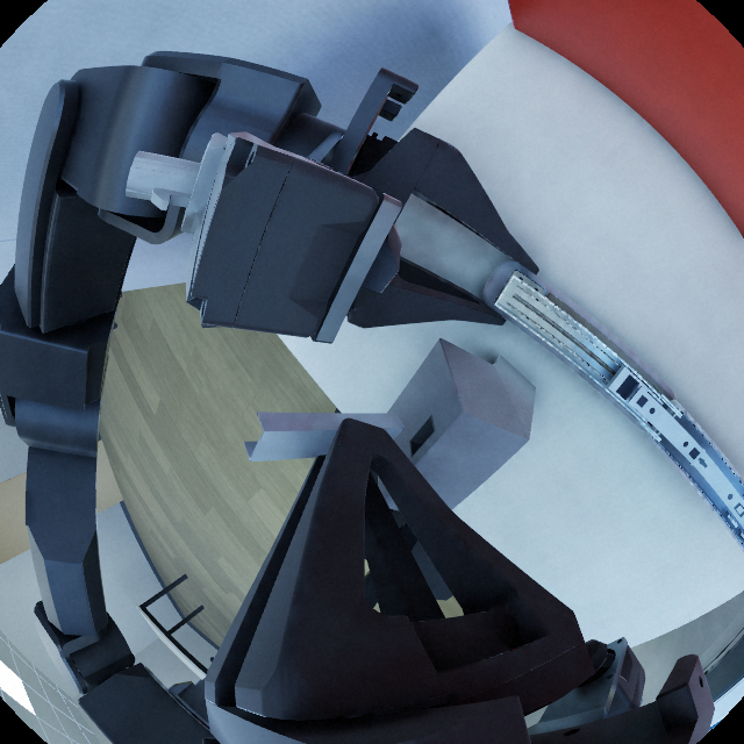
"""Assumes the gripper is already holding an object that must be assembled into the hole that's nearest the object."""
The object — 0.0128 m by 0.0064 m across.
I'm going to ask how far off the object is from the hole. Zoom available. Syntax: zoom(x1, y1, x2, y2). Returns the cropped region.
zoom(240, 360, 460, 580)
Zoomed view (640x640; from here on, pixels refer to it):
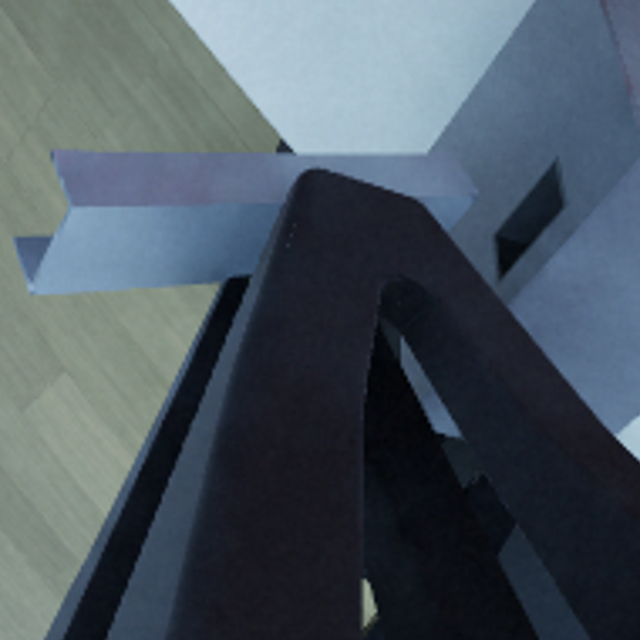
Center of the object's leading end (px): (437, 209)
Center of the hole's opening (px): (527, 221)
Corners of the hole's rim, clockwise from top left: (555, 162), (563, 206), (500, 279), (495, 234)
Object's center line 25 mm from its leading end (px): (271, 218)
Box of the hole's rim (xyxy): [495, 162, 563, 279]
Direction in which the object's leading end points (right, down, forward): [0.73, 0.08, 0.68]
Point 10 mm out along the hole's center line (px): (458, 195)
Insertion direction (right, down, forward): [0.89, 0.38, 0.25]
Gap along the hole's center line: 12 mm
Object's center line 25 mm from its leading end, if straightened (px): (245, 136)
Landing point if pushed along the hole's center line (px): (521, 239)
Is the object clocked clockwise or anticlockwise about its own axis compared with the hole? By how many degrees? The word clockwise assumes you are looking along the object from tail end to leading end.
2° anticlockwise
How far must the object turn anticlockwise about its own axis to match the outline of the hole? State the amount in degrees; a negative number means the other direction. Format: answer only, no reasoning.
-2
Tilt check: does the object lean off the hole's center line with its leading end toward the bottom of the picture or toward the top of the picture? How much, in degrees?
16° up
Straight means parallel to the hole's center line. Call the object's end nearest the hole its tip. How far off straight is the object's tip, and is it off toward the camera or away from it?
28°, away from the camera
